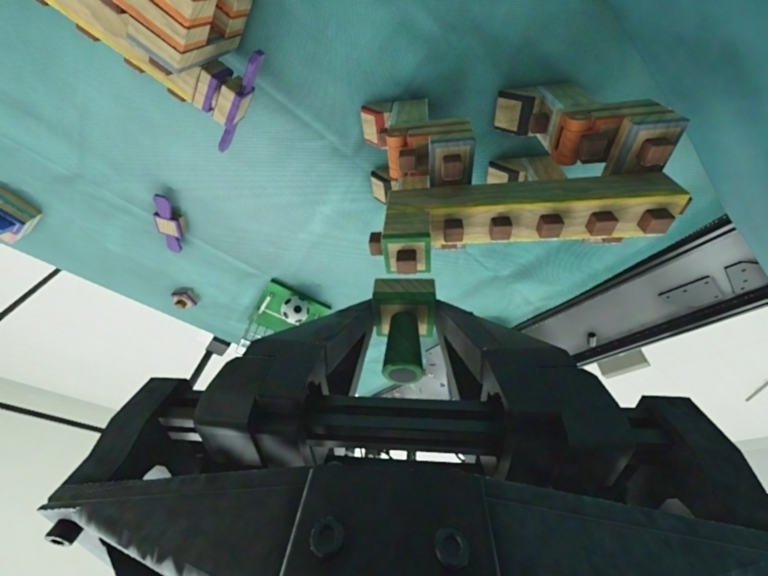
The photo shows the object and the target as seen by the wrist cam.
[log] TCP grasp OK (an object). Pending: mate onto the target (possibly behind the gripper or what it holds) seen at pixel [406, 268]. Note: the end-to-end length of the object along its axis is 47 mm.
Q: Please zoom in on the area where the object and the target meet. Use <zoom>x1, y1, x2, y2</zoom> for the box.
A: <zoom>330, 200, 490, 360</zoom>
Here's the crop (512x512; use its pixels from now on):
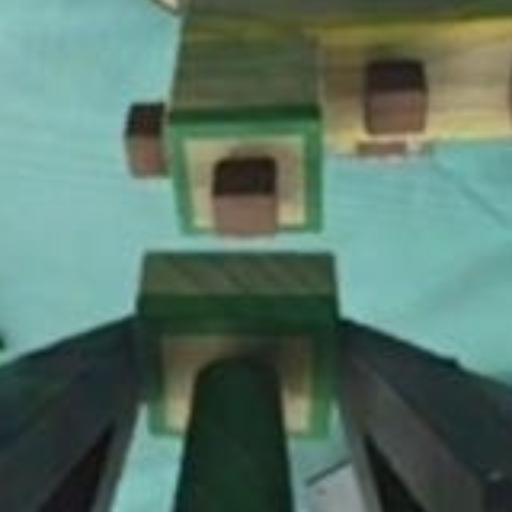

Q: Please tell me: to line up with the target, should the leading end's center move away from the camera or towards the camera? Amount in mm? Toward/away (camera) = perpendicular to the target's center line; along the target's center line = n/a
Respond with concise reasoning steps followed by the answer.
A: Leading end at [239, 313], target at [244, 219]
Gap along the axis ≈ 30.8 mm
Pushed straight on, it lands at [245, 195]
Its miss has a component of 23.8 px towards the camera
Scale that way ≈ 3.81 px/mm
Offset = 23.8 / 3.81 = 6.2 mm
So: Away, 6.2 mm

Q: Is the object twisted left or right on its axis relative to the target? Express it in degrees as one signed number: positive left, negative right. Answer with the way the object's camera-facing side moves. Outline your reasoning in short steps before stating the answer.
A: Across its leading end, its midline runs from [148, 312] to [331, 314]
Matched to the target, that would run from [148, 315] to [331, 310]
So it's rolled about 3° right
So: -3

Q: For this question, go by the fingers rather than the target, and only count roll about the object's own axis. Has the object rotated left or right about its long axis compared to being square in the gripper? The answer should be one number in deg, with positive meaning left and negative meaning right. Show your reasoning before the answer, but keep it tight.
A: Across its leading end, its midline runs from [148, 312] to [331, 314]
Square in the fingers, that would run from [148, 311] to [331, 314]
So it's rolled about 0°
So: 0
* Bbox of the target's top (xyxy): [209, 194, 277, 243]
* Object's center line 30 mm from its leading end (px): [235, 458]
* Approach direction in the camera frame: [0.09, -0.72, 0.69]
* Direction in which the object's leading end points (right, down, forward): [0.07, -0.71, 0.71]
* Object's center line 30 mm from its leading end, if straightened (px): [231, 460]
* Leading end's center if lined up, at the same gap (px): [238, 336]
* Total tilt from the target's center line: 2°
